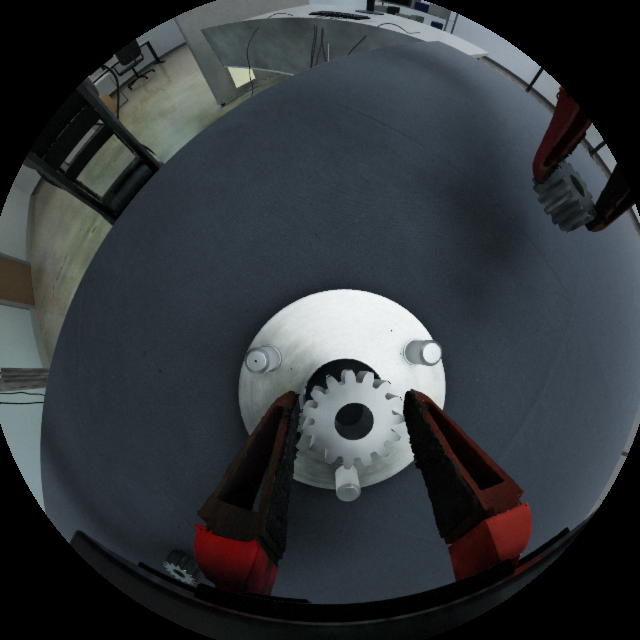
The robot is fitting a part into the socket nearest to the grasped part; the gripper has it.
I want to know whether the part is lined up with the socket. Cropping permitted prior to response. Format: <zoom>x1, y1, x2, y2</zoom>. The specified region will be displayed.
<zoom>280, 360, 430, 510</zoom>
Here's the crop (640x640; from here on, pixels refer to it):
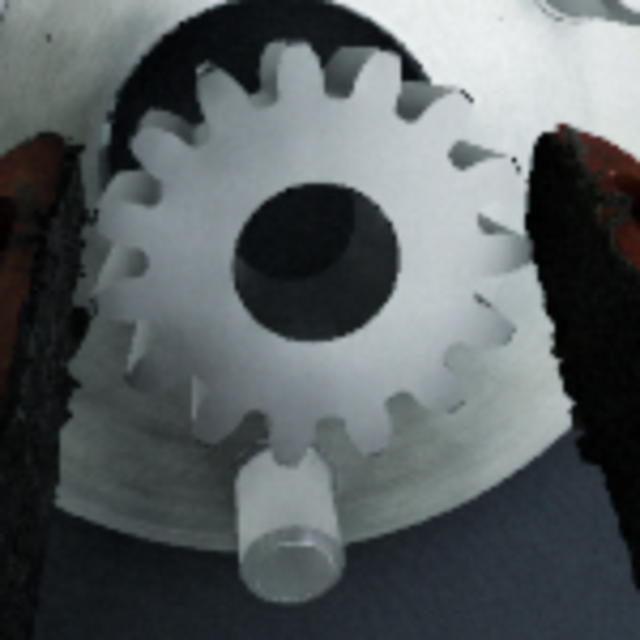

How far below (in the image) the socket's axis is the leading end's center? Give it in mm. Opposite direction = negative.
-0.5

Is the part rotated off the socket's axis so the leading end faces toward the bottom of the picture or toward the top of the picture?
Down

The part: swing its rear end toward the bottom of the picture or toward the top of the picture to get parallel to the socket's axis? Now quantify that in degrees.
Down, 7 deg

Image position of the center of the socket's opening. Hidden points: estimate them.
(277, 167)

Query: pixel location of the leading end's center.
(291, 218)

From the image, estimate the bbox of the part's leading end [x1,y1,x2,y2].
[112, 43, 466, 385]

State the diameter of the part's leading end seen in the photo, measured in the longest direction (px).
356 px

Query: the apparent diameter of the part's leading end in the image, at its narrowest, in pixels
339 px

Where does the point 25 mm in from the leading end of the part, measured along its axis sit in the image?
(316, 263)

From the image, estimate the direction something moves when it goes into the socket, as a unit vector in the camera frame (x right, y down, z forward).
[0.04, 0.10, 0.99]

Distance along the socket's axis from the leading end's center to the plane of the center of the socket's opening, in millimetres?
Can't tell exactly from nearly end-on: roughly 15 to 30 mm. A look from the side would settle it.

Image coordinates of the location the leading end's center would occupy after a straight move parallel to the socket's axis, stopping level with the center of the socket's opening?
(276, 164)
